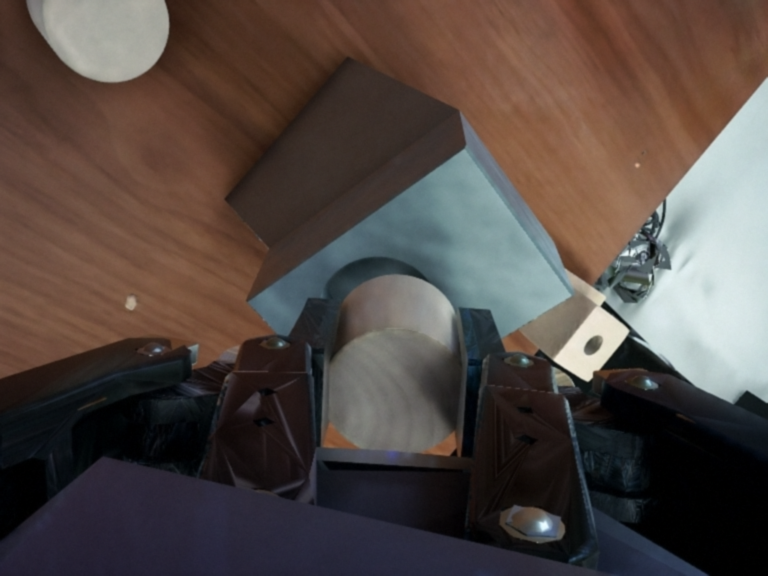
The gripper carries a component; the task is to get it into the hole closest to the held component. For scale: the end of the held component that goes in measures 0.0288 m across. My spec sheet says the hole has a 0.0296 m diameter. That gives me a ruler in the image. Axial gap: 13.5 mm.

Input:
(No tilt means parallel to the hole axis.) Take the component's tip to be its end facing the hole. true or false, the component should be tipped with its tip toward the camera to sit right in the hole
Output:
true

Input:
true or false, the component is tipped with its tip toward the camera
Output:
false

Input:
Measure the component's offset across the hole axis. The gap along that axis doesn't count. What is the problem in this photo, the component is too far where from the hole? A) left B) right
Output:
B

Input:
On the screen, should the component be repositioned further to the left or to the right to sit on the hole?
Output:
It should be repositioned further to the left.

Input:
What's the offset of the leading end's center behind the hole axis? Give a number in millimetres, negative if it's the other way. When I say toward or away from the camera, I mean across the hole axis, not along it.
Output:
-2

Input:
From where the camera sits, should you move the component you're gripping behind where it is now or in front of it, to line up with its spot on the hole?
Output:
Behind

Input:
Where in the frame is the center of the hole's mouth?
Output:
x=378, y=310

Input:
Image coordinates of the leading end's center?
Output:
x=396, y=331

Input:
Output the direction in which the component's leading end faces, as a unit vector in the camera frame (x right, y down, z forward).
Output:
[0.04, -0.36, 0.93]

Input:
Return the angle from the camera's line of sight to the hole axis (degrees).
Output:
28.3

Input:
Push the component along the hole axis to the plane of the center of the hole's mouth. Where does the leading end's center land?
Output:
x=397, y=304

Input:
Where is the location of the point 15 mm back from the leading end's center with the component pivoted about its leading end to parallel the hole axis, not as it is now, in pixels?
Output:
x=394, y=366
